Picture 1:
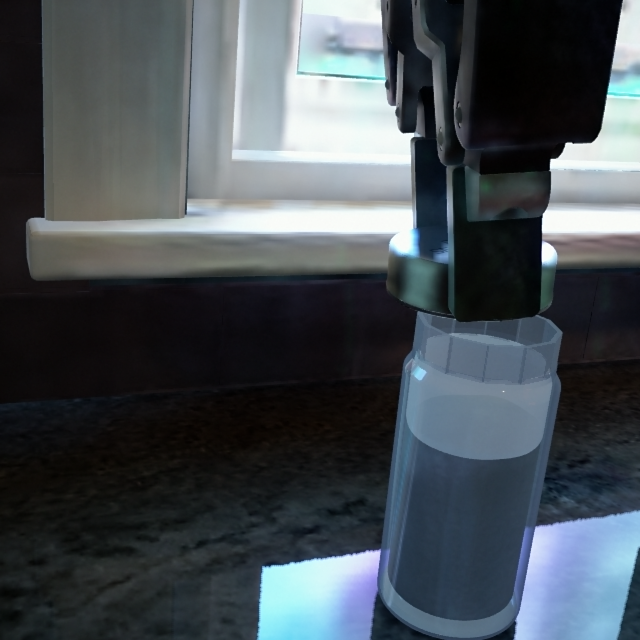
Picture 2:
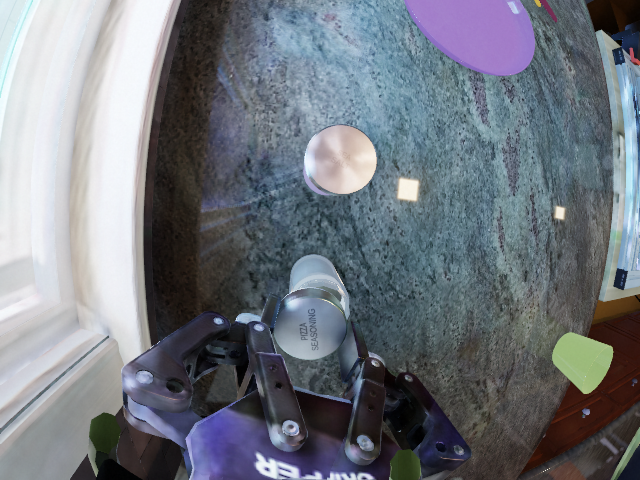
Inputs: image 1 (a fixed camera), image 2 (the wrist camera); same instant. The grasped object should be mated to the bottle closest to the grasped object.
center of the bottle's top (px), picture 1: [489, 322]
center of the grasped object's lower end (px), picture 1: [468, 293]
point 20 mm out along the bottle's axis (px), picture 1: [500, 250]
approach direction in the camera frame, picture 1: [-0.08, 0.94, 0.32]
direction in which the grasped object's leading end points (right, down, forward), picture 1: [-0.03, 0.94, 0.35]
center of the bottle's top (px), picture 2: [320, 312]
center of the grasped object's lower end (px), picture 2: [309, 319]
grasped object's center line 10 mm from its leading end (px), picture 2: [310, 327]
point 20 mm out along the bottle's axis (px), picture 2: [323, 325]
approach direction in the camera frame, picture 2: [-0.08, -0.15, 0.99]
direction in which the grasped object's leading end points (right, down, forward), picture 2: [-0.08, -0.21, 0.97]
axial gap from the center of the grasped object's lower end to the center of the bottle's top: 5.9 mm
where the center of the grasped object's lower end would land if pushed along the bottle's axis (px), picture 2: [309, 316]
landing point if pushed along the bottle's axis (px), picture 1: [465, 314]
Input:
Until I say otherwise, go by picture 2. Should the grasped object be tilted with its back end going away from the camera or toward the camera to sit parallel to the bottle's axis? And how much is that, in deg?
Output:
toward, 4°
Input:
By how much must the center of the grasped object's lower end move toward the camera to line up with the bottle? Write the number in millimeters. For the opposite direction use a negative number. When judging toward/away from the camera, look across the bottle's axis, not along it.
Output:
1.5
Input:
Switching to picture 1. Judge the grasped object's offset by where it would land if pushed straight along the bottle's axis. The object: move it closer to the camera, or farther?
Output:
Closer
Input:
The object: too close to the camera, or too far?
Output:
Too far
